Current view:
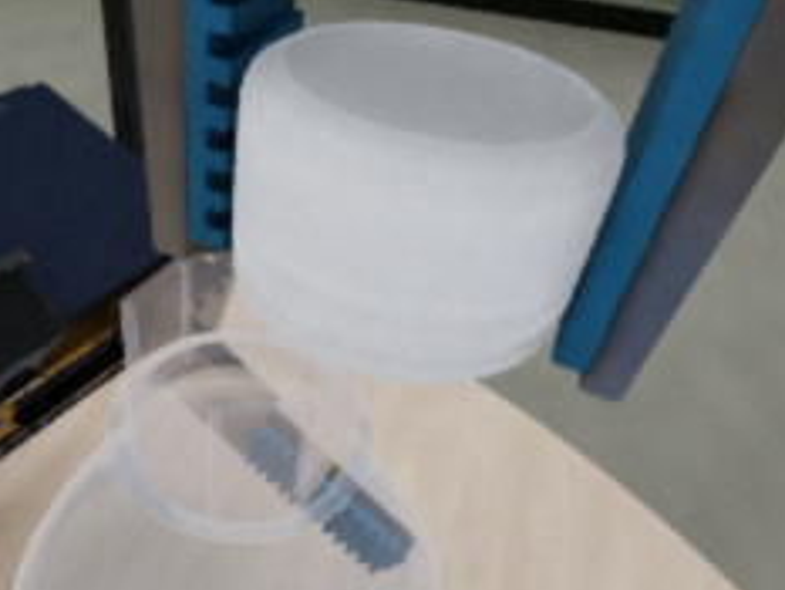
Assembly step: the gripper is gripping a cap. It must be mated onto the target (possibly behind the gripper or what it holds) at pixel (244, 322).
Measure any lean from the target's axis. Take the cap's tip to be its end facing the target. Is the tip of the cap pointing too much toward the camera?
Yes

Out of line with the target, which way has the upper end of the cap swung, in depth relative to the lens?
Away from the lens

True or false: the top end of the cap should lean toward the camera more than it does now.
True

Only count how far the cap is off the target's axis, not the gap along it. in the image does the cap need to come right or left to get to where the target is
left

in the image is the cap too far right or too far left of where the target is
too far right

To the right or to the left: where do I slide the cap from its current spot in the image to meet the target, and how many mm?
To the left, 15.0 mm
